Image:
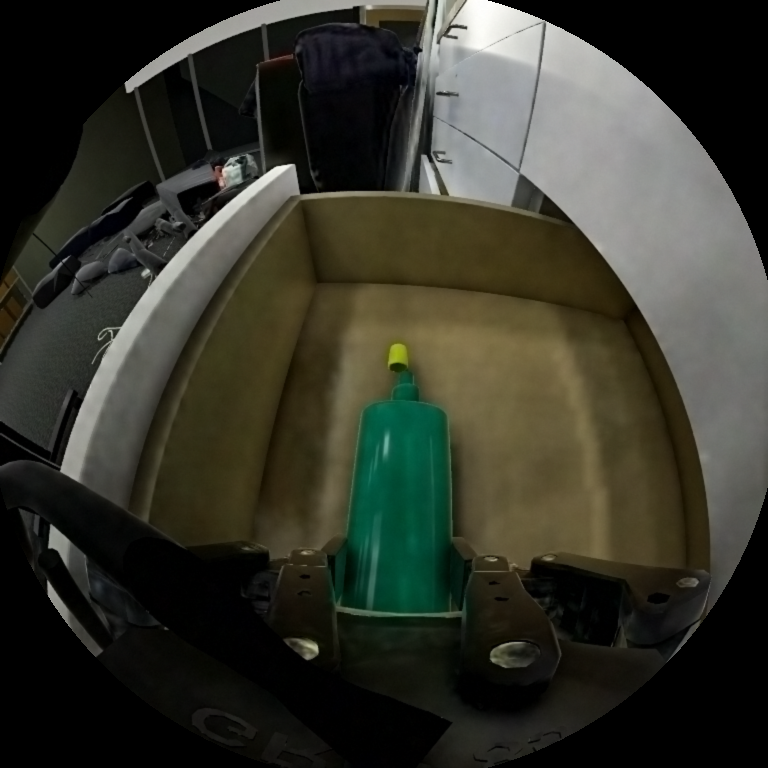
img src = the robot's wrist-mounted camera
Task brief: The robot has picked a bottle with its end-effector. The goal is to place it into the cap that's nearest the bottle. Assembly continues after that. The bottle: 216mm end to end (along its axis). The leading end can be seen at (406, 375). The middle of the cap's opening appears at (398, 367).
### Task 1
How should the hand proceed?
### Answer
Swing the bottle's back end 7° further from the camera, pivoting on its leading end. Move the bottle 0.50 cm to the left and 0.36 cm nearer to the camera. Then guide it straight in.

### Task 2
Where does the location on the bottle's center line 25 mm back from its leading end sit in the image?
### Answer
(405, 411)

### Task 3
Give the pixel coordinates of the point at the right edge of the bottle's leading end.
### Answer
(413, 375)

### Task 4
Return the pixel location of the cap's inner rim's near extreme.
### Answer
(397, 362)

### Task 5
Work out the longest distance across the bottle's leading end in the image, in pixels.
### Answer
15

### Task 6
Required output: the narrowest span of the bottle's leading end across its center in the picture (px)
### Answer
9

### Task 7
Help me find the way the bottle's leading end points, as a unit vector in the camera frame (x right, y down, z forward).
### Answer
[0.06, -0.80, 0.60]

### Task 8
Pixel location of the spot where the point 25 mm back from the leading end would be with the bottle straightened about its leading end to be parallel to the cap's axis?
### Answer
(405, 414)

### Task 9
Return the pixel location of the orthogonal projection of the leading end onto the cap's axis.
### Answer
(397, 372)

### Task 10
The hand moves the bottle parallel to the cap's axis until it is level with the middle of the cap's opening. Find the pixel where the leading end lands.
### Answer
(406, 371)
